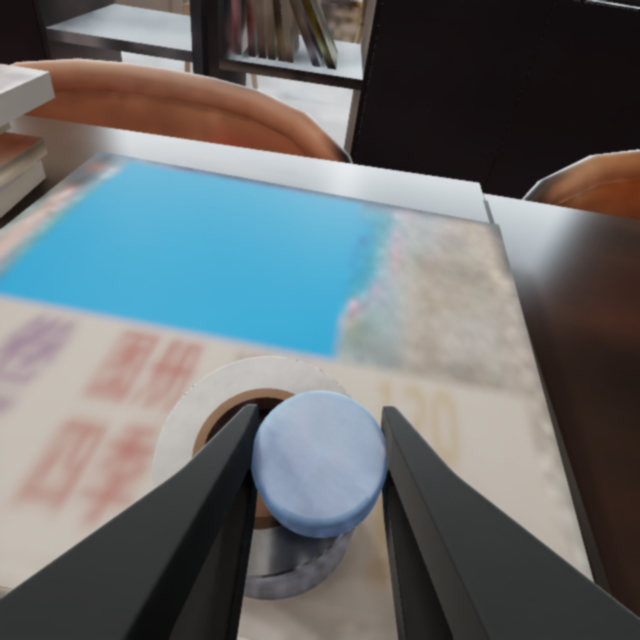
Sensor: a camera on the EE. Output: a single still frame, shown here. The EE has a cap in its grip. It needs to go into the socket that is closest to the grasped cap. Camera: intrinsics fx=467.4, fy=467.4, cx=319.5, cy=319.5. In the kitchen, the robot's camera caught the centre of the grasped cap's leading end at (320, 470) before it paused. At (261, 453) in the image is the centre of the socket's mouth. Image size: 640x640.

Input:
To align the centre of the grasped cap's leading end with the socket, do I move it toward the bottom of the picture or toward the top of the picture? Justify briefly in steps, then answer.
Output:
Leading end at (320, 470), socket at (261, 453)
Gap along the axis ≈ 5.3 mm
Pushed straight in, it lands at (320, 475)
Its miss has a component of 22.3 px toward the bottom of the picture
Scale that way ≈ 3.9 px/mm
Offset = 22.3 / 3.9 = 5.7 mm
=> up
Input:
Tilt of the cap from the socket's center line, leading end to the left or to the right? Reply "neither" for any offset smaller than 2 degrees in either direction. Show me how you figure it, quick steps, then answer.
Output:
Leading end at (320, 470)
10 mm back along its center line: (319, 459)
If it were straight, that would be at (318, 460)
The difference has a component of 0.8 px to the right
At about 4.36 px/mm, that's 0.8 / 4.36 = 0.2 mm
Its back end leans asin(0.2 / 10) = 1° that way, so its leading end points to the left
=> neither
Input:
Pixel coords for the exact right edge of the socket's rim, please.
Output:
(321, 452)
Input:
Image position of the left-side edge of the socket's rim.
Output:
(202, 454)
